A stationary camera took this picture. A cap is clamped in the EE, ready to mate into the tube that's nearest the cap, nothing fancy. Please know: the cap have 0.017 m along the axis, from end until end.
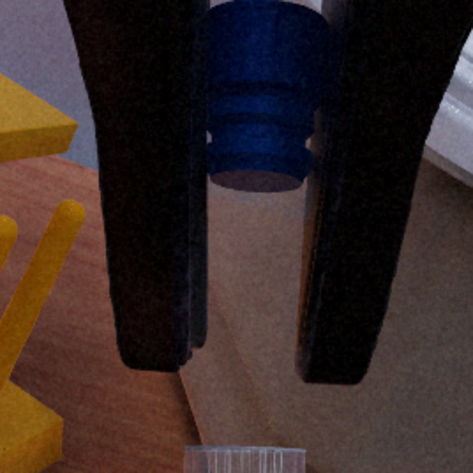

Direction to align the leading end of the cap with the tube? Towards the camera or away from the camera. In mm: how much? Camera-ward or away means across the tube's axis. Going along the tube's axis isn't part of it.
Unclear from this view: probably between 4.0 mm towards and 17.0 mm away. I'd look again from closer, or from another side.
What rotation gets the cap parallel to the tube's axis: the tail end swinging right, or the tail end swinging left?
Left
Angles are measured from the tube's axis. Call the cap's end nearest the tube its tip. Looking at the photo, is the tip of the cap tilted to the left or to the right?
To the left.
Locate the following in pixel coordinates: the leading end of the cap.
(256, 181)
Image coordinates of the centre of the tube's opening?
(245, 448)
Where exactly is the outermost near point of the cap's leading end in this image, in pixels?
(256, 168)
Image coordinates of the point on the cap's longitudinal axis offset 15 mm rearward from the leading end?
(264, 38)
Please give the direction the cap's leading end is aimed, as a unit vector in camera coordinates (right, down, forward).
[-0.05, 0.98, -0.19]
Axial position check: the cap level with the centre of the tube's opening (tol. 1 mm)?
No
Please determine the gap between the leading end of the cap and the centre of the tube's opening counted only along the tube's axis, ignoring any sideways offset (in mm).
26.1 mm
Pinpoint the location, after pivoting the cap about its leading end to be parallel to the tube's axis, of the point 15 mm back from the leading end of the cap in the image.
(260, 38)
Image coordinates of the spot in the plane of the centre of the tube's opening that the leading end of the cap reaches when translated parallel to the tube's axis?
(248, 446)
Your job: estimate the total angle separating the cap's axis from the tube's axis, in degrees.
2 degrees
